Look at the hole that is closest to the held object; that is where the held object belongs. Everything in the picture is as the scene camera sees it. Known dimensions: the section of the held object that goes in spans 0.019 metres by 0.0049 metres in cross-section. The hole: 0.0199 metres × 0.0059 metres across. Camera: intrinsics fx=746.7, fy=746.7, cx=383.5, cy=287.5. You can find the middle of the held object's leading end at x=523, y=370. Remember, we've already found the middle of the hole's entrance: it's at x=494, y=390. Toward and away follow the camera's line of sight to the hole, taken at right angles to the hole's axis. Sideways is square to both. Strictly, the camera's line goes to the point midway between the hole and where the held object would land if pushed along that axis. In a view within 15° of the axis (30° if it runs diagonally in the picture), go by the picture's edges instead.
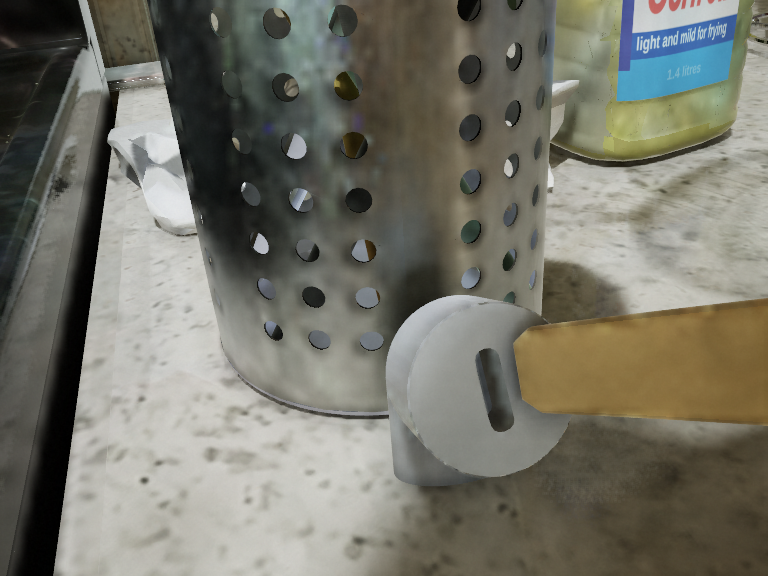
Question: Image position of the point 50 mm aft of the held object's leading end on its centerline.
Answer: x=651, y=363

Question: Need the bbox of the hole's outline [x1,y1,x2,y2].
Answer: [475, 348, 514, 431]

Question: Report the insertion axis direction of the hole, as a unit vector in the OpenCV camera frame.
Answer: [-0.17, -0.04, 0.98]

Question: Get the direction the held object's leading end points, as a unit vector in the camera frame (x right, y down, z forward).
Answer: [-0.24, 0.13, 0.96]

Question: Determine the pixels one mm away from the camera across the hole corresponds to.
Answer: 4.2

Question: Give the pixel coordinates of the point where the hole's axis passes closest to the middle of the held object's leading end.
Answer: x=497, y=391

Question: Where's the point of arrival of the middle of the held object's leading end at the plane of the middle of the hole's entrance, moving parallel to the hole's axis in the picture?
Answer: x=520, y=369

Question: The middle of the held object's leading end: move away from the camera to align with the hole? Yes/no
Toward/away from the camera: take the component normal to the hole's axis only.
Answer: No

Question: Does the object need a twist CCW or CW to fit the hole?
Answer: It needs an 8° twist CCW.

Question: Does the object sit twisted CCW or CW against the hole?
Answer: It sits twisted 8° CW.
